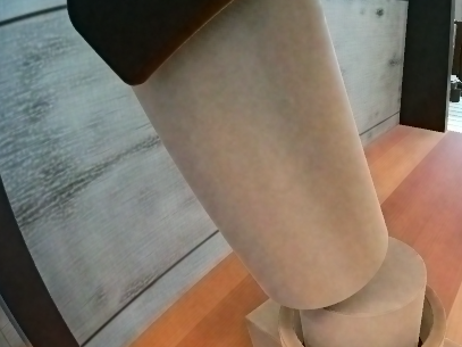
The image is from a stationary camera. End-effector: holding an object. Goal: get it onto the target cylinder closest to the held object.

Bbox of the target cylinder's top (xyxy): [293, 231, 426, 315]
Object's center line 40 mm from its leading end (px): (237, 72)
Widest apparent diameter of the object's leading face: 138 px
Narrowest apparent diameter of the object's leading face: 99 px
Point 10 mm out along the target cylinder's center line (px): (360, 228)
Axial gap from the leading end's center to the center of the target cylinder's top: 5.3 mm
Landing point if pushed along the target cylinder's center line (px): (322, 270)
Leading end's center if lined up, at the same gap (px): (360, 247)
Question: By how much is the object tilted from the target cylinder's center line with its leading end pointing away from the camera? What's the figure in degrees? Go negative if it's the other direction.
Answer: 12
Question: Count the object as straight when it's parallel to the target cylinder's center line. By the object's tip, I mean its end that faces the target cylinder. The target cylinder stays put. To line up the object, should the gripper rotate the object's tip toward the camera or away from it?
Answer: Rotate the tip 12° toward the camera.
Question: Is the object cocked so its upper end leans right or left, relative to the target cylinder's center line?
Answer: Left
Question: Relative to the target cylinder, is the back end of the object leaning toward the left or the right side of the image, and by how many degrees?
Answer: Toward the left side, 16 degrees
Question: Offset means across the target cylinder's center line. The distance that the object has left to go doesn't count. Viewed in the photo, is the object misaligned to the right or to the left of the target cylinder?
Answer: Left
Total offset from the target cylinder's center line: 8.4 mm
